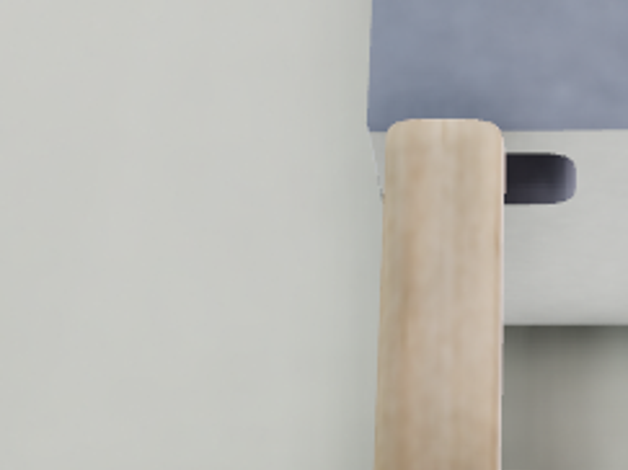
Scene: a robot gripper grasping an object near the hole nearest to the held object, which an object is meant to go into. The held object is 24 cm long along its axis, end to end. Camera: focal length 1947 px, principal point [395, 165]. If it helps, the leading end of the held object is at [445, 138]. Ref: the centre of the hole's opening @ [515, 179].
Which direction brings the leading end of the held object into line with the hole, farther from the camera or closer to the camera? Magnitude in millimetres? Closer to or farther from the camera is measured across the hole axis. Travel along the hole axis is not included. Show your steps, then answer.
Leading end at [445, 138], hole at [515, 179]
Gap along the axis ≈ 0.7 mm
Pushed straight in, it lands at [446, 129]
Its miss has a component of 49.5 px closer to the camera
Scale that way ≈ 6.67 px/mm
Offset = 49.5 / 6.67 = 7.4 mm
Final answer: 7.4 mm farther
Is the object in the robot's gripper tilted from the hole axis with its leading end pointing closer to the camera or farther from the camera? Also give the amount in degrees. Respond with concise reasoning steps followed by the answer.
If it were straight, the object would be seen about 63° from end-on
It's seen about 67° from end-on
Its back end leans 67 - 63 = 4° farther from the camera, so its leading end points closer to the camera
Final answer: 4° closer
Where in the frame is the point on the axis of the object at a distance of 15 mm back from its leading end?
[440, 361]
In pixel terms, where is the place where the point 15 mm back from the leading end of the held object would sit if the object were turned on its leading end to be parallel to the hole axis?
[441, 355]
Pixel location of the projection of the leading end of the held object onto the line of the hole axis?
[515, 188]
